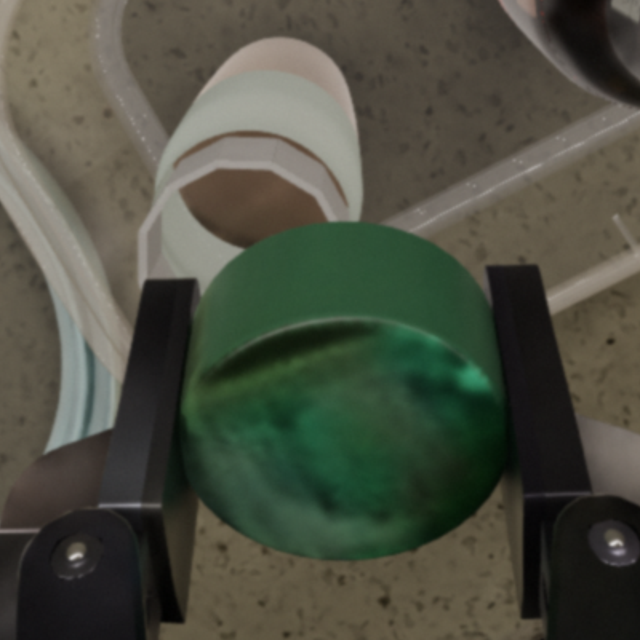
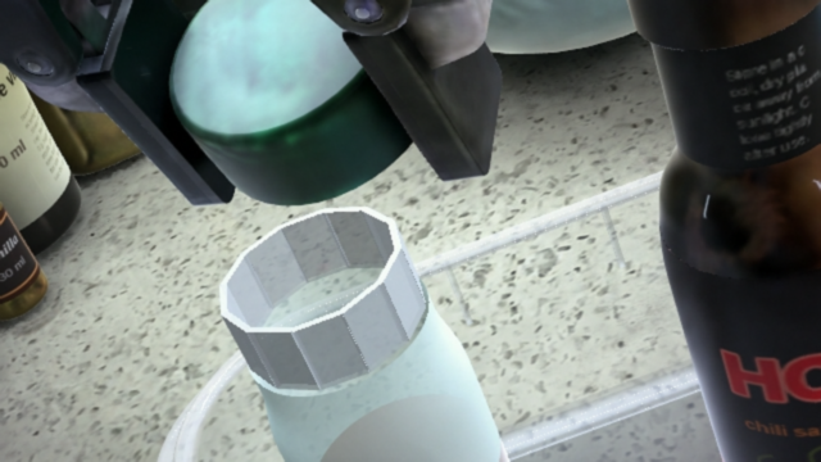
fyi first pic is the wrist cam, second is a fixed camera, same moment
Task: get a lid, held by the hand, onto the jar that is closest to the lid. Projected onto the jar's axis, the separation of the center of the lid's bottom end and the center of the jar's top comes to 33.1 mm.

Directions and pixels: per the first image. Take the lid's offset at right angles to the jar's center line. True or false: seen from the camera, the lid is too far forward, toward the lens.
True
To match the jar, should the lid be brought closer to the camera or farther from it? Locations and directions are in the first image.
Farther
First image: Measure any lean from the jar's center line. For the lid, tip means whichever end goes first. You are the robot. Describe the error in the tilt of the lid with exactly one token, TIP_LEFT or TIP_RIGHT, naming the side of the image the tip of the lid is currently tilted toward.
TIP_LEFT
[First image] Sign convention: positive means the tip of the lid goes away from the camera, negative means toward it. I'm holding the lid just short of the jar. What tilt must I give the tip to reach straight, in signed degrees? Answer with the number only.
18
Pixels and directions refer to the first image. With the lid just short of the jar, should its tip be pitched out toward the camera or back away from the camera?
Back away from the camera
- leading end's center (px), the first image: (343, 344)
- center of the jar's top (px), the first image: (242, 262)
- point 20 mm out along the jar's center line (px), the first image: (228, 314)
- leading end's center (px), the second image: (329, 102)
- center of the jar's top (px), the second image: (308, 266)
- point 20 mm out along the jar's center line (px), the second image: (267, 180)
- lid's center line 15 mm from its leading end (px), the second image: (287, 43)
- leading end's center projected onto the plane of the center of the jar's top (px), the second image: (395, 255)
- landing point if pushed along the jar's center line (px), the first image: (344, 251)
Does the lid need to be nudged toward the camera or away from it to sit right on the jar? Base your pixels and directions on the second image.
Away from it
